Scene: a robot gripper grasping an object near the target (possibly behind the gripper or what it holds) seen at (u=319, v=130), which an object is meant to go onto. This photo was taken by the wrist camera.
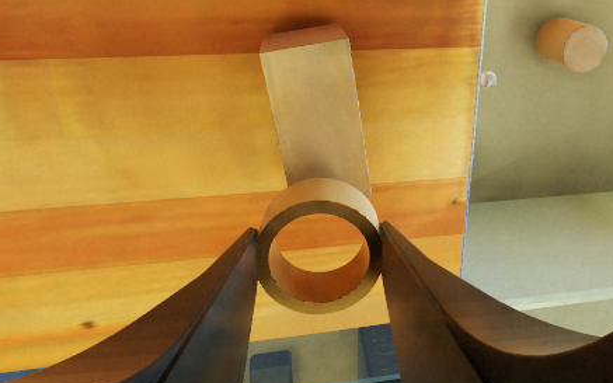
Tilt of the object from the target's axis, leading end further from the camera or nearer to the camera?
Further
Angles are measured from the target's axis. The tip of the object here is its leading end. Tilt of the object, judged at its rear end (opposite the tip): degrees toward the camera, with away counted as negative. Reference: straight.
4°
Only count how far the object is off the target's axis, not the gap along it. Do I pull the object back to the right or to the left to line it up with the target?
right
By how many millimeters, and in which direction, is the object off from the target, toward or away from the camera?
31.6 mm away from the camera
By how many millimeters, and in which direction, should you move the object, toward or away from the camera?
31.6 mm toward the camera
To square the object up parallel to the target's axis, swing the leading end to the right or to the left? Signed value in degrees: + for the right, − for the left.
-5
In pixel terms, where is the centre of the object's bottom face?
(320, 232)
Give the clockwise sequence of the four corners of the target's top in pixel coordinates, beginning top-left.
(258, 52), (349, 37), (373, 197), (293, 214)
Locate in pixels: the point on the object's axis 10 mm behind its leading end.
(319, 249)
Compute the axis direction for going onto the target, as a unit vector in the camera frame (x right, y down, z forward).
[-0.16, -0.30, 0.94]
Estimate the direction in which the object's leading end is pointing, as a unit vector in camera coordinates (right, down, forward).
[-0.07, -0.24, 0.97]
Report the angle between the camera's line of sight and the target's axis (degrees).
23
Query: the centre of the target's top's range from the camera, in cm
15.5 cm
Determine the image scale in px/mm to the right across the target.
3.0
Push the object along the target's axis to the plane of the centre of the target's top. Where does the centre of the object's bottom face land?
(317, 212)
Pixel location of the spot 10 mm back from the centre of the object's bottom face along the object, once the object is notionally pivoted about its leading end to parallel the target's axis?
(322, 251)
